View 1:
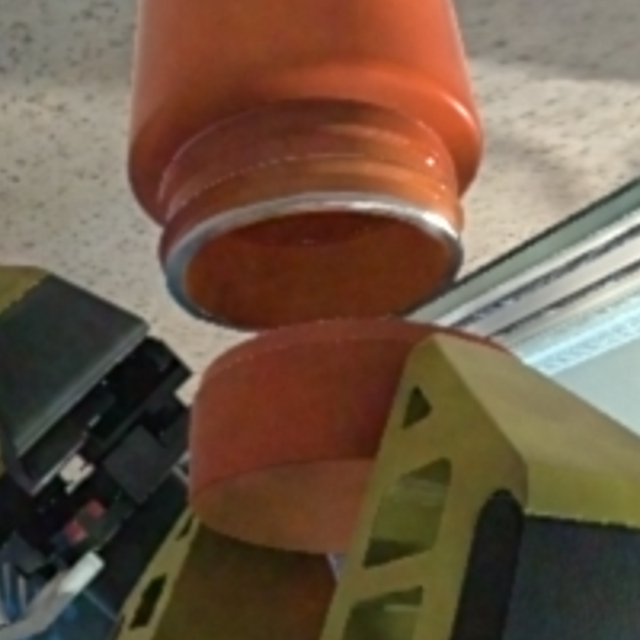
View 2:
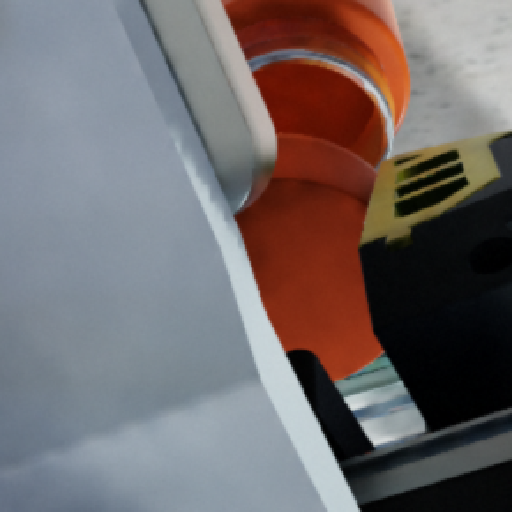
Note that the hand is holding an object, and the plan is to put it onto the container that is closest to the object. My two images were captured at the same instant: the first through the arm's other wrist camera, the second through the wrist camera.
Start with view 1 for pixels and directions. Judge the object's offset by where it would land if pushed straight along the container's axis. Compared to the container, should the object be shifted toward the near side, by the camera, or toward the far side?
Toward the near side, 15 mm.
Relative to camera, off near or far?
Far
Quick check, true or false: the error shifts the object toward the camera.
False
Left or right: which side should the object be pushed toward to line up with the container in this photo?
left
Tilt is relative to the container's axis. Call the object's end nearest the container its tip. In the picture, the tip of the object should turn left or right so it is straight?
left
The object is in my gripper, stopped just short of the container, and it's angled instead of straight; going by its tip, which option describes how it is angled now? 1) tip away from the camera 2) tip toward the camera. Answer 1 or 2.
1
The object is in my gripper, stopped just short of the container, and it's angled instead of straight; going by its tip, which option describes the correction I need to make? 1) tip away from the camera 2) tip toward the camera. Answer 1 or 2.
2
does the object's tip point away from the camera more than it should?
yes
